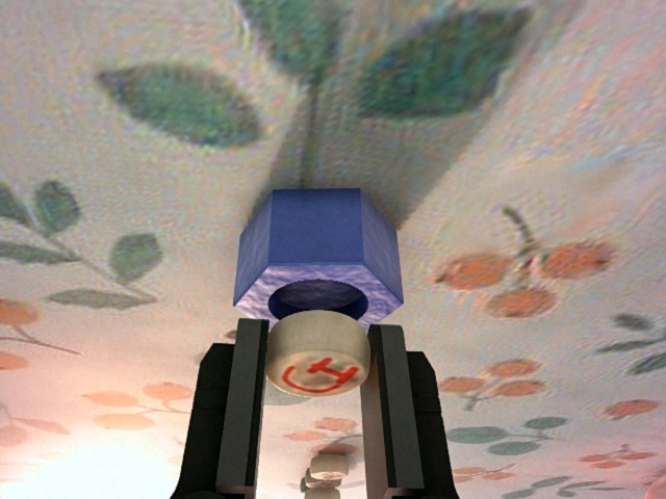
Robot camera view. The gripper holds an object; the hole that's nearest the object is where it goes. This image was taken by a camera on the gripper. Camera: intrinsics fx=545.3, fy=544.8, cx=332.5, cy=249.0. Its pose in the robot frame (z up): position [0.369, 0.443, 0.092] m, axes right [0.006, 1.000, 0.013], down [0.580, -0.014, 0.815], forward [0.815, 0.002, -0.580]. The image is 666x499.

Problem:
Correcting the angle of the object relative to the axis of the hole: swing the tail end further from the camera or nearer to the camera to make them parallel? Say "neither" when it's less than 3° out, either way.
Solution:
Further
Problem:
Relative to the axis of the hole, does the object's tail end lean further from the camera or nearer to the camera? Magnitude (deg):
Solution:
Nearer, 6°
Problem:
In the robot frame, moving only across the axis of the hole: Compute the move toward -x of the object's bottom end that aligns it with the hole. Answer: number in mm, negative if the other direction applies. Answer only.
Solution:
-4.5
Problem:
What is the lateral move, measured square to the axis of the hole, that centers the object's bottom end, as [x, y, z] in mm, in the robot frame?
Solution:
[4.5, 0.0, 0.0]
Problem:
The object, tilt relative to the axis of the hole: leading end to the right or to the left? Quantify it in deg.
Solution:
Left, 1°
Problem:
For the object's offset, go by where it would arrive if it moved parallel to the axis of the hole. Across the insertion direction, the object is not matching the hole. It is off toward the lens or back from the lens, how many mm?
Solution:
Toward the lens, 4.5 mm.
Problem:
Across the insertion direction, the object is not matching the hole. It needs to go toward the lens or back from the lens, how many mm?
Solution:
Back from the lens, 4.5 mm.
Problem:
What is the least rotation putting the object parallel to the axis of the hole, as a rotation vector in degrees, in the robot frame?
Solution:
[1, 6, 0]
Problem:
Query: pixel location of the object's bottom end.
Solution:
(317, 336)
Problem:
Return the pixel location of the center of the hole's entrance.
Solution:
(318, 306)
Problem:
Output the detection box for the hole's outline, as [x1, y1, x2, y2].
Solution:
[268, 279, 368, 329]
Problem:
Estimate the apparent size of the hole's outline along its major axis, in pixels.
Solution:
101 px
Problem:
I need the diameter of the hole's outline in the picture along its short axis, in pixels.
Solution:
50 px
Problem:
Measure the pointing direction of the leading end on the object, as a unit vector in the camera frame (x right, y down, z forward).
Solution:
[-0.03, -0.75, 0.67]
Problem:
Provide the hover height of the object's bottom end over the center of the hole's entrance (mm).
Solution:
10.8 mm
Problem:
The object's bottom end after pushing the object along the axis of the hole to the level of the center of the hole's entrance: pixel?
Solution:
(317, 297)
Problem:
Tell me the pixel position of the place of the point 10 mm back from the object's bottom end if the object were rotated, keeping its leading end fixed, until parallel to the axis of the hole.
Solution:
(317, 377)
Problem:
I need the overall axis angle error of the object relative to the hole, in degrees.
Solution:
6°
